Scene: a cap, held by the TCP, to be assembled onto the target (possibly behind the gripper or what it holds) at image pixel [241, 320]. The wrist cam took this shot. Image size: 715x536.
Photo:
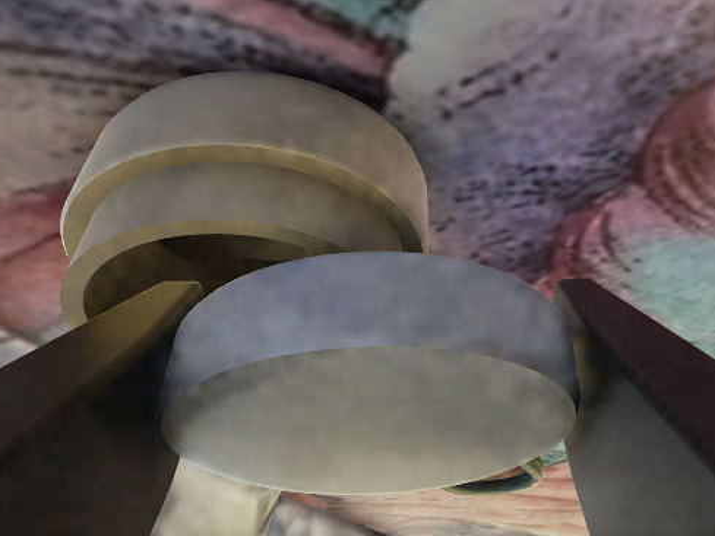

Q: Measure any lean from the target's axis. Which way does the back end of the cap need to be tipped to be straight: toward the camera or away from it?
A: The back end needs to be tipped toward the camera.
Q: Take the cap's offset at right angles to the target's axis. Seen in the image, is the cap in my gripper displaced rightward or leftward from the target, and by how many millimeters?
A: Rightward, 15 mm
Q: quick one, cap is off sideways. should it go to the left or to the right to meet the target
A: to the left
